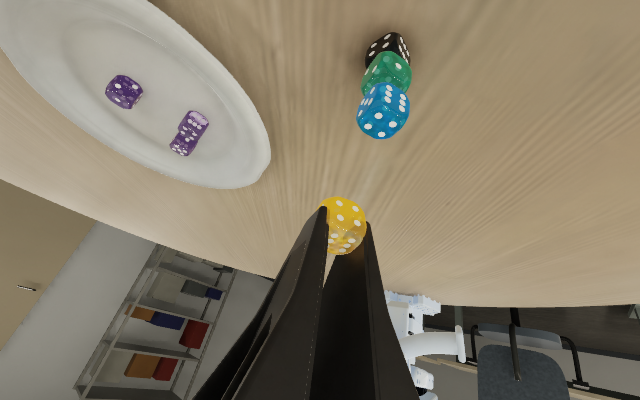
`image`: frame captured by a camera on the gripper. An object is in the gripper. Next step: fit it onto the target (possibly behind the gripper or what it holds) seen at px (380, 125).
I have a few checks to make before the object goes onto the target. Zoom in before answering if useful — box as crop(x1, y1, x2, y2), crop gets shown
crop(270, 90, 470, 290)
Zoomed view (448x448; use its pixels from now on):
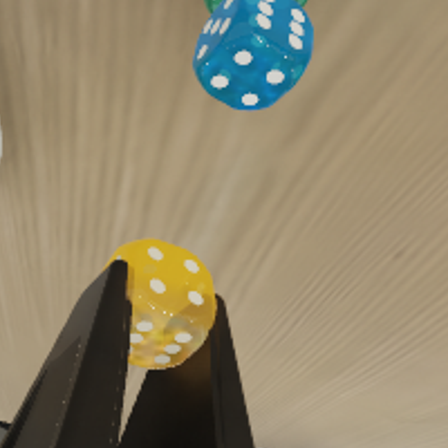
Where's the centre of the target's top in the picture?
(246, 79)
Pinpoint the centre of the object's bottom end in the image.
(149, 268)
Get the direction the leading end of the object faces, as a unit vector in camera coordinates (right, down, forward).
[0.01, -0.72, 0.70]
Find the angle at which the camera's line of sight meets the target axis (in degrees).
43°
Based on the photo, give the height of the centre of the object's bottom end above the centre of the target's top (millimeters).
27.5 mm
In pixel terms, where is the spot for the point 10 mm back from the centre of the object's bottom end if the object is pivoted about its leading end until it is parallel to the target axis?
(136, 327)
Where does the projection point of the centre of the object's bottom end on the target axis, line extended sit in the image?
(222, 227)
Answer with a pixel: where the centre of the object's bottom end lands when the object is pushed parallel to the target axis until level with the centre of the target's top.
(179, 136)
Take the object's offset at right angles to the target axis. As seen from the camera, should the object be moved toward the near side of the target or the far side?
near
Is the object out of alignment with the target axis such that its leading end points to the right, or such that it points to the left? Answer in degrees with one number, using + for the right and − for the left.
-13
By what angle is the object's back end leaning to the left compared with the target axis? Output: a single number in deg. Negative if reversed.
-13
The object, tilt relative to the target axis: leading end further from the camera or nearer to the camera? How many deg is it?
Further, 15°
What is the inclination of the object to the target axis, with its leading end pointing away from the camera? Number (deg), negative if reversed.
+15
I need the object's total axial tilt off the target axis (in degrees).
19°
